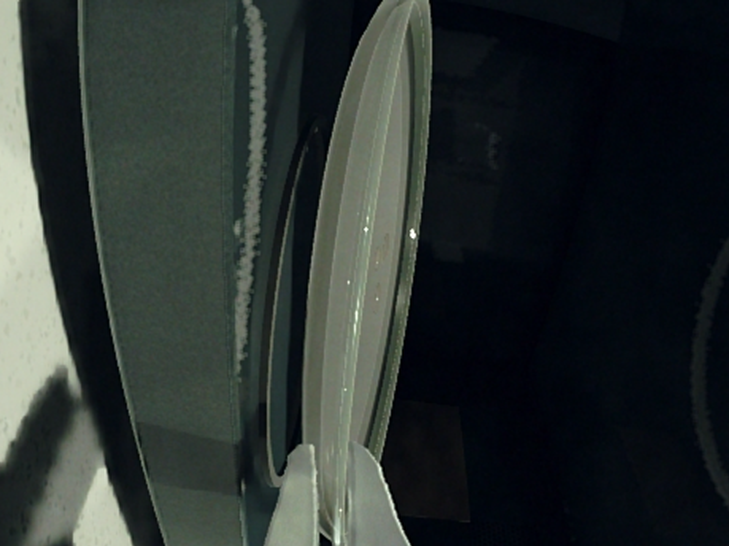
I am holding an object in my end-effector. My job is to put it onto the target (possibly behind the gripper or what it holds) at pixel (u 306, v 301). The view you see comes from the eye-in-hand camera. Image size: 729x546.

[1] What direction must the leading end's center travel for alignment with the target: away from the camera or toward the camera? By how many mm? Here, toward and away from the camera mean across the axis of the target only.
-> Unclear from this view: probably between 30.0 mm toward and 2.0 mm toward. I'd look again from closer, or from another side.
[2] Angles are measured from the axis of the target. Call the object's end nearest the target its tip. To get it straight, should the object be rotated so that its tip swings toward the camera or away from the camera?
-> Toward the camera
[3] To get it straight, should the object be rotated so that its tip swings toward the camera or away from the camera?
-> Toward the camera
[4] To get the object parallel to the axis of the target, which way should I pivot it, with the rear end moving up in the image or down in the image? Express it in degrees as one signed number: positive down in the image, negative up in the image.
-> -1
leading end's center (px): (368, 266)
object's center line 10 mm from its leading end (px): (387, 269)
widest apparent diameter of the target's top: 375 px
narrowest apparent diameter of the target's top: 47 px
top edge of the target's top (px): (328, 123)
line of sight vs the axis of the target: 84°
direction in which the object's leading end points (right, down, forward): [-0.97, -0.16, 0.17]
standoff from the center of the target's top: 28.8 mm
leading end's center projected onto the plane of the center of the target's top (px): (313, 260)
